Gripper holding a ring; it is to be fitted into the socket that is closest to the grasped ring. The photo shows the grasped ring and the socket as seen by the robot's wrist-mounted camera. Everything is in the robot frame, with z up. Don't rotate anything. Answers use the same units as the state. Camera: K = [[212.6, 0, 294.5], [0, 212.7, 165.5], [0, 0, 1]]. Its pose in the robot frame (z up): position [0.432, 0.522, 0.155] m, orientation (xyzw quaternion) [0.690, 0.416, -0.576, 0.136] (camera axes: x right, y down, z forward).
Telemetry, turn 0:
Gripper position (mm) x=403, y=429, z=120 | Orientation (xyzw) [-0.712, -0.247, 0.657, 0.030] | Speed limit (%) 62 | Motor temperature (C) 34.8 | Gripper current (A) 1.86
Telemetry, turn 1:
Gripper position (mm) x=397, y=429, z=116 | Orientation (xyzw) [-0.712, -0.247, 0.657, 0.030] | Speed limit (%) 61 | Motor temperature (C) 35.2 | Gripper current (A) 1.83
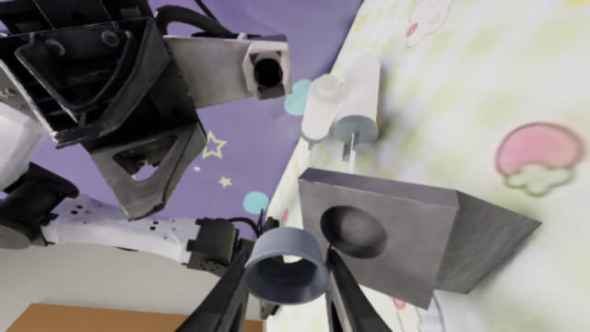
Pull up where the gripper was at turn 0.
x=403, y=429, z=120
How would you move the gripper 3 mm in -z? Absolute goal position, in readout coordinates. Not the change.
x=397, y=429, z=113
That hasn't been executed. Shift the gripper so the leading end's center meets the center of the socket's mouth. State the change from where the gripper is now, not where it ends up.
x=-10, y=10, z=-31
